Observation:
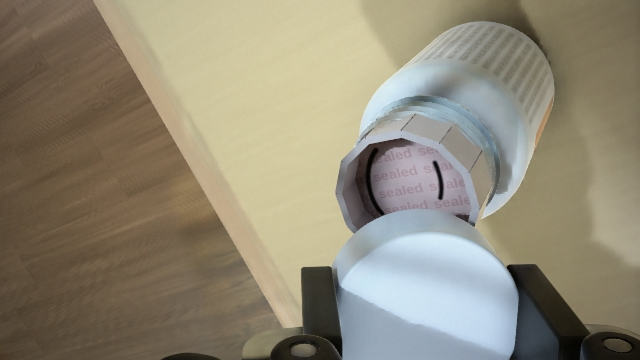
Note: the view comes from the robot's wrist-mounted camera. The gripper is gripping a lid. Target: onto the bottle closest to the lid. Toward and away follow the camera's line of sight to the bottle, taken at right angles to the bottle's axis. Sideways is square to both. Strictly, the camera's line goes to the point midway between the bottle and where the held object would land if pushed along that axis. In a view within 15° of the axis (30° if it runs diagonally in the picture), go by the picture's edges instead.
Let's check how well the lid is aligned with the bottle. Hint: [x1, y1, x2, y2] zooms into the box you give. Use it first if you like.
[210, 0, 570, 360]
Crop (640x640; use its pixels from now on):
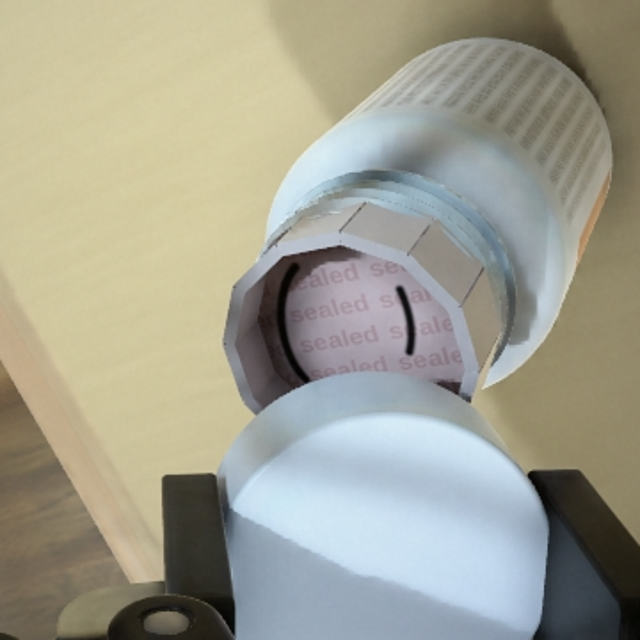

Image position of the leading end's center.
(364, 520)

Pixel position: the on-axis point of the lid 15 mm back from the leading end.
(382, 569)

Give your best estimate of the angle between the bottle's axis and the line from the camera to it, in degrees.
32°

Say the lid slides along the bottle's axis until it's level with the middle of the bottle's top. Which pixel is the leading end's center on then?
(386, 479)

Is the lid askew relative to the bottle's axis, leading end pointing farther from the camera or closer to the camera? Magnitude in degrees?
farther, 21°

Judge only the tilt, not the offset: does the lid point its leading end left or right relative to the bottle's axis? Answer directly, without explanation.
left

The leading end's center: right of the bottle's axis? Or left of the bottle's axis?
right

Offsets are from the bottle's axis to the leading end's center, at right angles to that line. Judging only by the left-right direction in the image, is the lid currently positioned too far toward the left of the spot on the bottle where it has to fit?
No

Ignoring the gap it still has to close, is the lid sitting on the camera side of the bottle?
No

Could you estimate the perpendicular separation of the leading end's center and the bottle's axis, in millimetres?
20.2 mm
